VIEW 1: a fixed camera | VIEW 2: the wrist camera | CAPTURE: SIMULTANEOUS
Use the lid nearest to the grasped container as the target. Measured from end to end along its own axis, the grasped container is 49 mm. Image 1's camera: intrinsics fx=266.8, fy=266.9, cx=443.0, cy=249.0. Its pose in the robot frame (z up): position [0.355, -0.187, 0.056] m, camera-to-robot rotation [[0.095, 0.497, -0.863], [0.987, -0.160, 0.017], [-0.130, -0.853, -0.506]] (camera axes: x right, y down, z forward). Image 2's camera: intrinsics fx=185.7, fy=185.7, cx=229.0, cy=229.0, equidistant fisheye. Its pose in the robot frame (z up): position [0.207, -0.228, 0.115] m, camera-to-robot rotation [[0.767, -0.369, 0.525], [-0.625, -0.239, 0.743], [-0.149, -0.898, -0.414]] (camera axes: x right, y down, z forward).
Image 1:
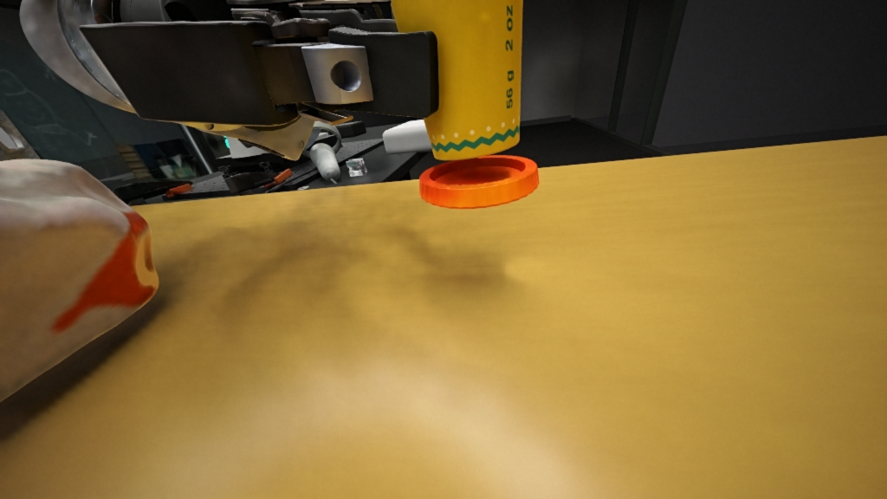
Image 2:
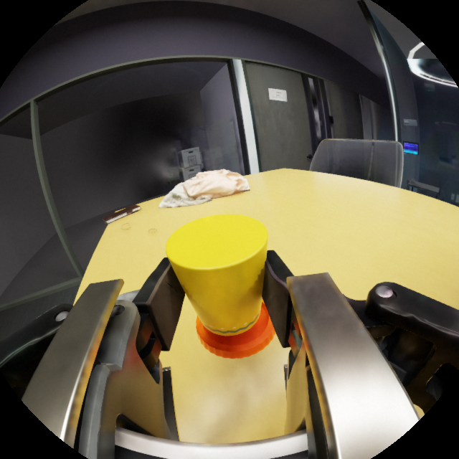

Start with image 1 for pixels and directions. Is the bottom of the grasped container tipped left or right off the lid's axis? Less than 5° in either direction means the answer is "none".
none
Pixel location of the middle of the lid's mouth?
(476, 169)
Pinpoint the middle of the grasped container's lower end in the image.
(475, 148)
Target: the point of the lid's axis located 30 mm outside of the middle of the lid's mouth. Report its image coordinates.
(470, 85)
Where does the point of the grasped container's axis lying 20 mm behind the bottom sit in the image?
(468, 92)
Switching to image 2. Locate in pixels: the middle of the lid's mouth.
(235, 316)
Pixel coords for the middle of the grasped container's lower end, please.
(229, 310)
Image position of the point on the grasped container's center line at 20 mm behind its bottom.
(224, 285)
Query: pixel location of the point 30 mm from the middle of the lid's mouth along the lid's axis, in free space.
(227, 279)
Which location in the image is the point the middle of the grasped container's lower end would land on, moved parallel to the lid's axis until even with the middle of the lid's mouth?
(231, 318)
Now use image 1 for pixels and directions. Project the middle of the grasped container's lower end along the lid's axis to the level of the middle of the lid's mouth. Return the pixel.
(476, 167)
